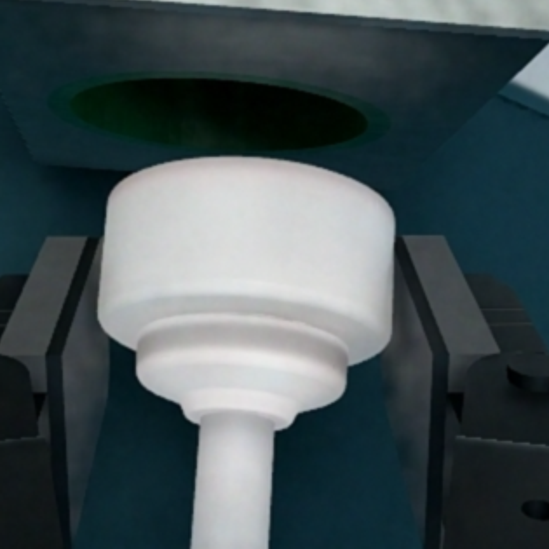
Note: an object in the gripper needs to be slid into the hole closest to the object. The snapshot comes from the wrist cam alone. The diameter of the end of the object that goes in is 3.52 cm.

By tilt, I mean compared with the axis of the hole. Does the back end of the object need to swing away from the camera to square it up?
Yes
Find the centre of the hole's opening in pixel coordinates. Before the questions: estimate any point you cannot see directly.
(218, 118)
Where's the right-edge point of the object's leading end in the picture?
(393, 223)
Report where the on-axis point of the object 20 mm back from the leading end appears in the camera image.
(240, 373)
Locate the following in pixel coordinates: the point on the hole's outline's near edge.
(218, 79)
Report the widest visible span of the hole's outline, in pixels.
298
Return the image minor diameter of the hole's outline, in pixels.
70
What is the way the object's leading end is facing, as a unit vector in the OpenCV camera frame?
[0.07, -0.91, 0.40]
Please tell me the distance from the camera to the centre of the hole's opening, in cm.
15.8 cm
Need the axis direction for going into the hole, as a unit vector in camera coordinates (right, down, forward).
[0.07, -0.98, 0.19]
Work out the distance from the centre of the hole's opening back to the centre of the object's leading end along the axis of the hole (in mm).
11.9
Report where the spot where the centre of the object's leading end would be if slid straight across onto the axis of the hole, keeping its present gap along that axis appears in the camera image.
(212, 212)
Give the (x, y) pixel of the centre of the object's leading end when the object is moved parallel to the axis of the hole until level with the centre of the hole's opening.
(256, 120)
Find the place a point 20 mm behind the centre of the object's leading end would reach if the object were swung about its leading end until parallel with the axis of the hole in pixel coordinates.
(240, 378)
